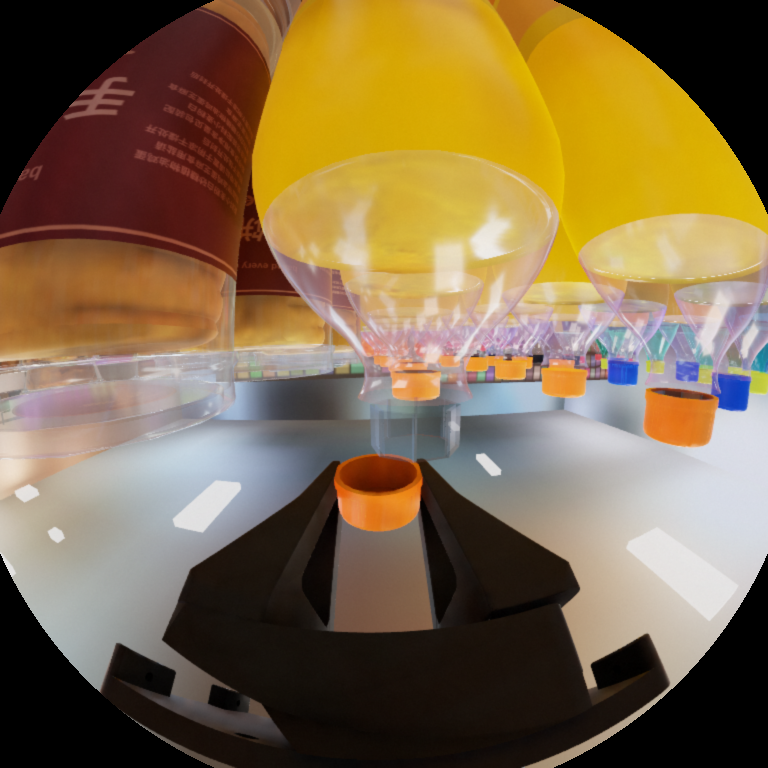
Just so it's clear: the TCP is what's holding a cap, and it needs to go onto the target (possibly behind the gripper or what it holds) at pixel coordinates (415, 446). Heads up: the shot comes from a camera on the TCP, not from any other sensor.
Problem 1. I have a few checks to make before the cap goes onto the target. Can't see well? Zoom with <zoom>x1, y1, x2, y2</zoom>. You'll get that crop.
<zoom>220, 340, 450, 570</zoom>
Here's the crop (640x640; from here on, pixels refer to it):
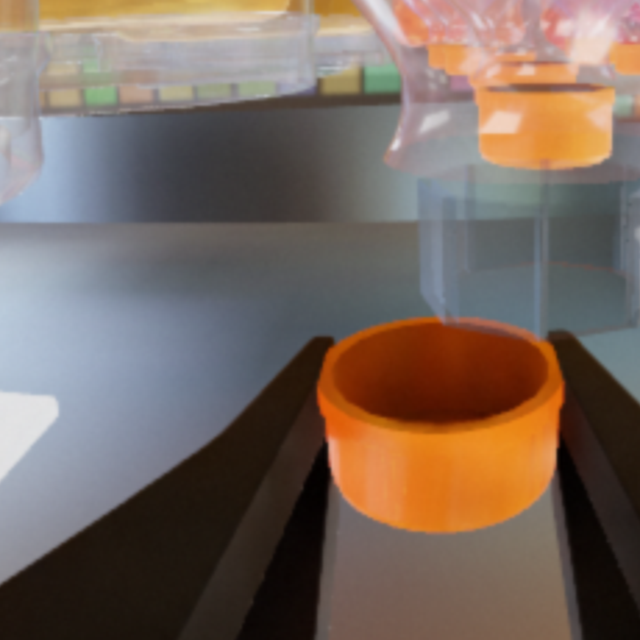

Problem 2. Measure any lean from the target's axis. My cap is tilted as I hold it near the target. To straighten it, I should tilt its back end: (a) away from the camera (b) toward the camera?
b

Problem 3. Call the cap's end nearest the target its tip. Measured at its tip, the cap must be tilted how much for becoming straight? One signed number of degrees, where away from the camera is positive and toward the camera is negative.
+4°

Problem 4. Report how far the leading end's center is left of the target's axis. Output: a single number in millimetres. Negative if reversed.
12

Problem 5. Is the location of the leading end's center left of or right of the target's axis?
left

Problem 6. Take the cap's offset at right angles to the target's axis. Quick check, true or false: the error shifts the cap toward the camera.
False

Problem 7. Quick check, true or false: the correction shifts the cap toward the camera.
True
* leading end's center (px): [440, 367]
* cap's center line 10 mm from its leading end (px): [442, 432]
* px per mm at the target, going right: 9.3
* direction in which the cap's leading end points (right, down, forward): [-0.02, -0.98, -0.19]
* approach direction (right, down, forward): [-0.02, -0.99, -0.12]
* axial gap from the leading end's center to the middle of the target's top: 14 mm
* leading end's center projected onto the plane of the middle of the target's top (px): [437, 262]
